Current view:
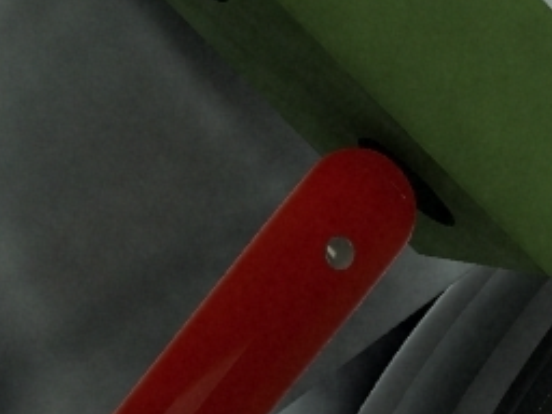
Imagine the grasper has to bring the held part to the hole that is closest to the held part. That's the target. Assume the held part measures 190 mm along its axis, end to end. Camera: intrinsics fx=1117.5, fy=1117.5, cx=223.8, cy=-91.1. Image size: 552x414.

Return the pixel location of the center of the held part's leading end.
(392, 164)

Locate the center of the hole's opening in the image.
(405, 182)

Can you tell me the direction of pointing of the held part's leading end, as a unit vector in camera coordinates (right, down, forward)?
[0.66, -0.66, 0.36]

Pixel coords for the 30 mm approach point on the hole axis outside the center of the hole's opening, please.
(280, 340)

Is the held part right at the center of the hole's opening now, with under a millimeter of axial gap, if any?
Yes

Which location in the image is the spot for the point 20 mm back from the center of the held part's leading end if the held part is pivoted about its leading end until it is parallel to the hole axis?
(309, 269)

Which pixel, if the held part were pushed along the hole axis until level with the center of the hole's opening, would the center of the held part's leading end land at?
(394, 162)

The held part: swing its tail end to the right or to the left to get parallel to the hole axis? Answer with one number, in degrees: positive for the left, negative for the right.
0

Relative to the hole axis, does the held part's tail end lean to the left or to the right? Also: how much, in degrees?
0°

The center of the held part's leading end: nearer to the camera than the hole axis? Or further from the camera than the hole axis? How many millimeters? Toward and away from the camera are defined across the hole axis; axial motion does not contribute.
3.9 mm nearer

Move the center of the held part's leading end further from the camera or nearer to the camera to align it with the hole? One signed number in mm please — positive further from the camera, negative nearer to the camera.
3.9
